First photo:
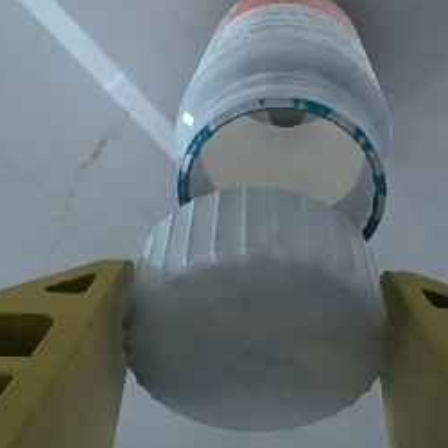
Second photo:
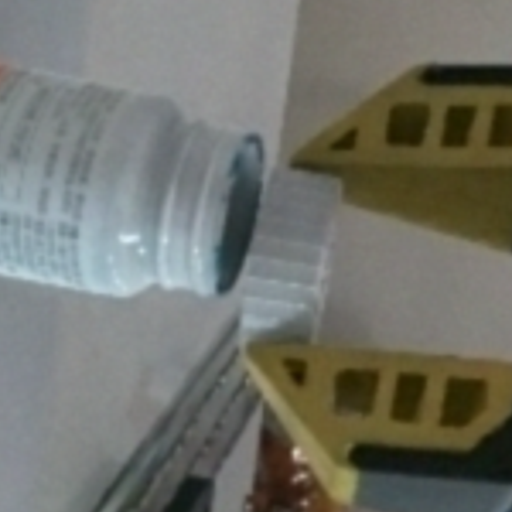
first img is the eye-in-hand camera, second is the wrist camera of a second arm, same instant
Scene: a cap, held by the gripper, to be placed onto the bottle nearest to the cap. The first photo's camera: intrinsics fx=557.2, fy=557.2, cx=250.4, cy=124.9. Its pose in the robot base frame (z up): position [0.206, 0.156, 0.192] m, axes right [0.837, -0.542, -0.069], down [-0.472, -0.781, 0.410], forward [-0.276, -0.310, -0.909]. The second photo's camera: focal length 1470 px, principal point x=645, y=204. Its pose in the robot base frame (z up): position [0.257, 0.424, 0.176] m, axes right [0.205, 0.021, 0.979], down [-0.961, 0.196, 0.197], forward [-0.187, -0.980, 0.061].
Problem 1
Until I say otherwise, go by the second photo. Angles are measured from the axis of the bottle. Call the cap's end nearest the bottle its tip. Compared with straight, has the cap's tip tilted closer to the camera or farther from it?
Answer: Closer to the camera.
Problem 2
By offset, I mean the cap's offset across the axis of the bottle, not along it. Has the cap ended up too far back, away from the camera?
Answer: Yes
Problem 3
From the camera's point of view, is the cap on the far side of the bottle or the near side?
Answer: The far side
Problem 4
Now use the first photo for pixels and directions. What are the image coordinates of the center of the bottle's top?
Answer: x=281, y=196
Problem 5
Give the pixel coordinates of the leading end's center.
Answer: x=256, y=281
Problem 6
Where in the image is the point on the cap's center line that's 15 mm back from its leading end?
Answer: x=256, y=353
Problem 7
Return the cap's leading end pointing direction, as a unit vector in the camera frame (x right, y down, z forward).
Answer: [0.01, -0.49, 0.87]
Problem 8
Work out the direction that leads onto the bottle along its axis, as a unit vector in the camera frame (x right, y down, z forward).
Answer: [0.07, -0.41, 0.91]
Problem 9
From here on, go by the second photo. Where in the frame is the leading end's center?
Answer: x=257, y=258
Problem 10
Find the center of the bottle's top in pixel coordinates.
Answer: x=242, y=214
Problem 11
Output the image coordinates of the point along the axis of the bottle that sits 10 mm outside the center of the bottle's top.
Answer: x=288, y=223
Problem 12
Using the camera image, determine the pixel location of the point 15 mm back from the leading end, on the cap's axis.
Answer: x=325, y=269
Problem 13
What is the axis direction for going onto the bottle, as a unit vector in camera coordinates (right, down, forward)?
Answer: [-0.98, -0.20, -0.06]
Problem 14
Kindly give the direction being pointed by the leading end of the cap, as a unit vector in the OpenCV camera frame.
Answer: [-0.97, -0.17, -0.16]
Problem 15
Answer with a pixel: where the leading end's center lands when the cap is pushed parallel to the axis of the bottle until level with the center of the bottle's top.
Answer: x=246, y=256
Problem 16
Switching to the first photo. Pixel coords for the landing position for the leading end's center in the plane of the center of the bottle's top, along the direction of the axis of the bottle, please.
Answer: x=256, y=272
